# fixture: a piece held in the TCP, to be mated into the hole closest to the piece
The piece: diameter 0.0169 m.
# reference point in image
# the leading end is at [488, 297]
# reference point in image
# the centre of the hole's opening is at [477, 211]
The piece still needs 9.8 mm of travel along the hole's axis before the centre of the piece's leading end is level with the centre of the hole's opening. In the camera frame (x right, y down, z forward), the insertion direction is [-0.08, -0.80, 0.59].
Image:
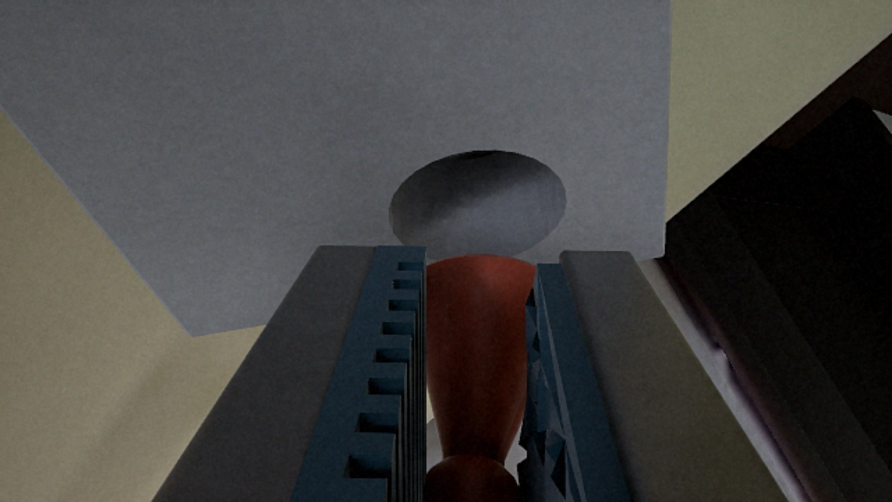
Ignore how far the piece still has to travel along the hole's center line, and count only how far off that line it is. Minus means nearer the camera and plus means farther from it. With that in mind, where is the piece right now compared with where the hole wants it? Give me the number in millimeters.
+2 mm
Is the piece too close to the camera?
No.
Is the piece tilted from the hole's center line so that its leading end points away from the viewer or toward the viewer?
Toward
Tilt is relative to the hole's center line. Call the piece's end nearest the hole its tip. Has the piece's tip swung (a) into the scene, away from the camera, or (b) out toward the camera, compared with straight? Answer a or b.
b
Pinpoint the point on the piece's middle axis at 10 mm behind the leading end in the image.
[479, 389]
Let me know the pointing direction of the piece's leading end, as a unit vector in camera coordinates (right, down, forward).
[0.11, -0.83, 0.55]
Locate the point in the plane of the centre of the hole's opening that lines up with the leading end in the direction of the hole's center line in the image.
[478, 220]
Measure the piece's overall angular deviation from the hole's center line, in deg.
11.2
